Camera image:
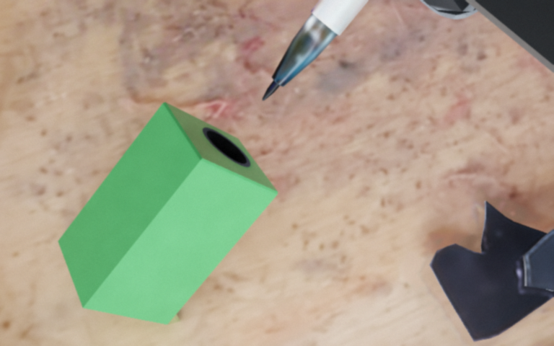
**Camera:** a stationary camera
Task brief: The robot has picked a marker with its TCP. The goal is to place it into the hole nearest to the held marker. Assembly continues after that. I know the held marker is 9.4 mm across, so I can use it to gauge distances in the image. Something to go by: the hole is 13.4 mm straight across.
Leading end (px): [262, 100]
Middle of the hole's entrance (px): [226, 147]
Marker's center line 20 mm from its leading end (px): [311, 39]
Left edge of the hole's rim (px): [207, 131]
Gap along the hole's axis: 16.4 mm
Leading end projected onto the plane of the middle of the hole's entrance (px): [223, 148]

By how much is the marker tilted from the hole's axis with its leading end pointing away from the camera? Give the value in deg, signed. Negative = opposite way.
-1

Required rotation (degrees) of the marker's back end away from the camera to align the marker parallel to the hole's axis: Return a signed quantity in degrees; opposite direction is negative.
-1

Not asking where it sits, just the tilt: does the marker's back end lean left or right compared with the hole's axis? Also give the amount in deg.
0°

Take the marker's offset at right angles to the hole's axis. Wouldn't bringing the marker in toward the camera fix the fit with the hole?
No

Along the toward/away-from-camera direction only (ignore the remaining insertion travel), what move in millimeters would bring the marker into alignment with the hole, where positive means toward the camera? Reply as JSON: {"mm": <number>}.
{"mm": -3.4}
